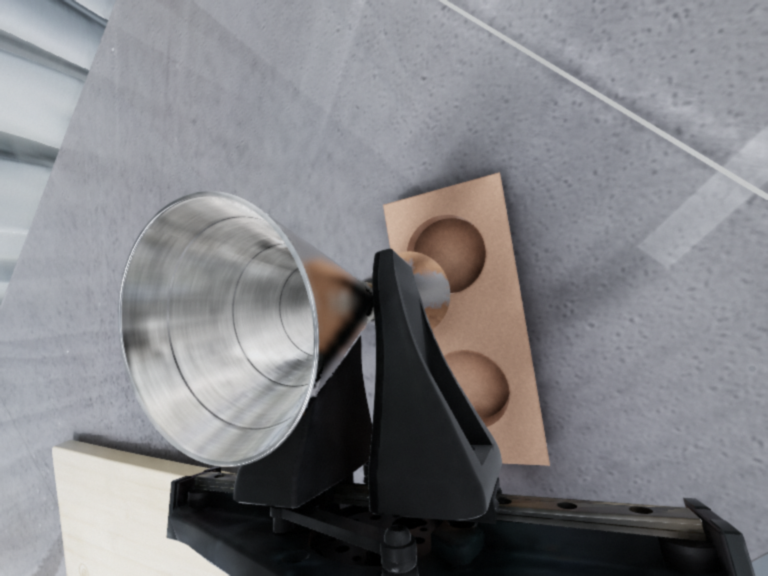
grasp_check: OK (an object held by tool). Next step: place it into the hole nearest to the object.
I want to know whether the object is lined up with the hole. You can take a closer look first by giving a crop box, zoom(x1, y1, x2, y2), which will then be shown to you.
zoom(50, 70, 480, 500)
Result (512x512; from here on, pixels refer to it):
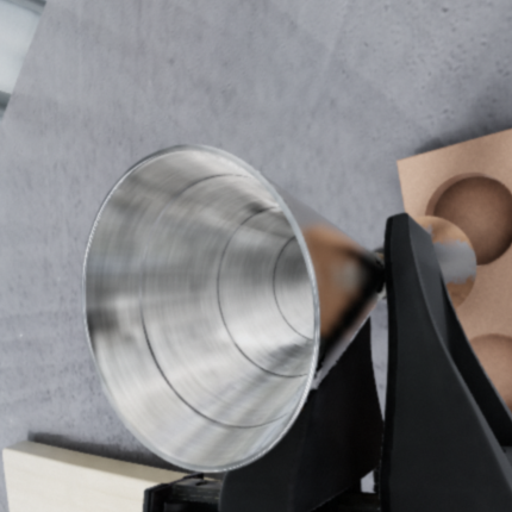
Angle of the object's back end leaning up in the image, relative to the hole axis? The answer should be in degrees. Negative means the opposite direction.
1
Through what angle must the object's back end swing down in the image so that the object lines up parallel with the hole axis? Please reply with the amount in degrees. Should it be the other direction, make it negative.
1
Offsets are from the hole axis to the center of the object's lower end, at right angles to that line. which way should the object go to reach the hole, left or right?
right
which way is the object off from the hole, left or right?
left
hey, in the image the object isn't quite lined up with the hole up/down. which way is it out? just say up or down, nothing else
down
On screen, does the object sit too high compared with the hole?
No
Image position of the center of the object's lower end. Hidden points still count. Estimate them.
[426, 266]
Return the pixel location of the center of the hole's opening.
[469, 220]
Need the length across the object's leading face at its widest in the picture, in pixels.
101 px
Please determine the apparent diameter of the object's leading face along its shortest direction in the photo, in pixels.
95 px
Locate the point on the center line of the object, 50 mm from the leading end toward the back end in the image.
[373, 275]
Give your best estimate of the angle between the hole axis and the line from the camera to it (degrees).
12°
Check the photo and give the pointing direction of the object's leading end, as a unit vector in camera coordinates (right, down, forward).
[0.38, -0.04, 0.92]
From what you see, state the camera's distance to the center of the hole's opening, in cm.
19.0 cm
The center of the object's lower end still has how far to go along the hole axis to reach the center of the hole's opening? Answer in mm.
Hard to tell when looking along the axis: roughly 30 to 50 mm. A look from the side would settle it.
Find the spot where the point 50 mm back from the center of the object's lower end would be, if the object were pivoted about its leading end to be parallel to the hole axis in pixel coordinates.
[373, 277]
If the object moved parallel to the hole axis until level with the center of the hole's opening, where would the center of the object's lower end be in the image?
[447, 262]
